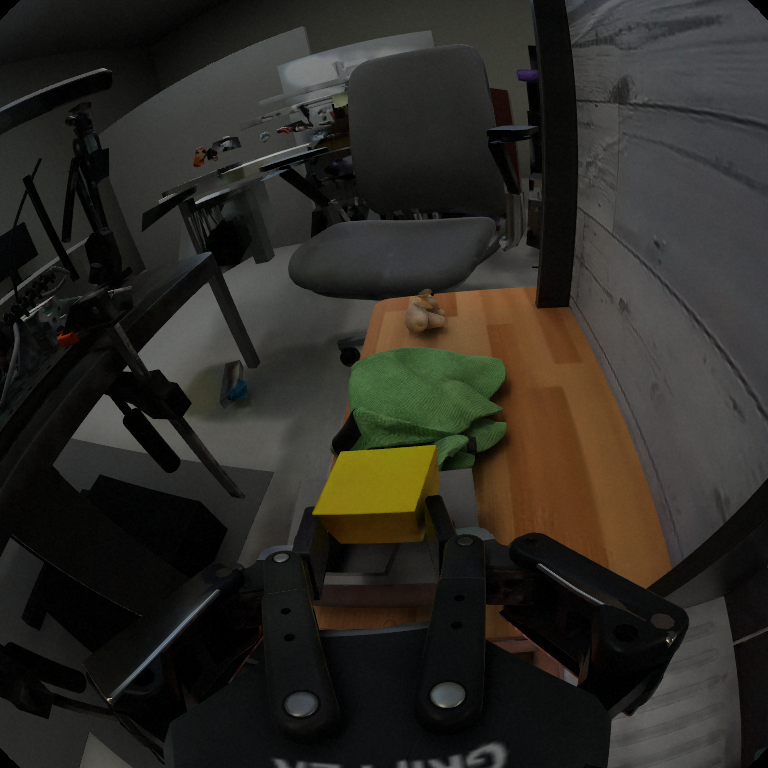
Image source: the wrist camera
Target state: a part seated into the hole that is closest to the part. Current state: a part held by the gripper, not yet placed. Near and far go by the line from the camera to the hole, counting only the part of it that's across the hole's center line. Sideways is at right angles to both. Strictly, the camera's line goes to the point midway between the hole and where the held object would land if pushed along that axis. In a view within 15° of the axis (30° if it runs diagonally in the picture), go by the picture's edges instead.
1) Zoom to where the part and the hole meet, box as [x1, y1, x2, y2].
[230, 400, 540, 710]
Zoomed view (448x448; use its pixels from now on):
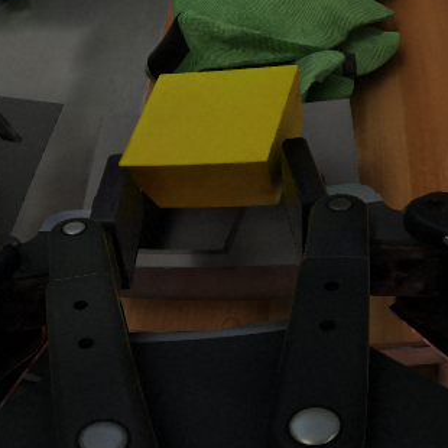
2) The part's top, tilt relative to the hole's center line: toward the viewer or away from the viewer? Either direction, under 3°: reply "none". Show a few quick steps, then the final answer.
Lower end at (232,167)
30 mm back along its center line: (215,132)
If it were straight, that would be at (213,118)
The difference has a component of 12.9 px toward the viewer
At about 2.91 px/mm, that's 12.9 / 2.91 = 4.4 mm
Its top leans asin(4.4 / 30) = 8° that way, so its lower end points away from the viewer
Answer: toward
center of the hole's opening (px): (182,212)
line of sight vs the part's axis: 21°
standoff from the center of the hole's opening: 21.4 mm
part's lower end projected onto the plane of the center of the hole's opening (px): (242,194)
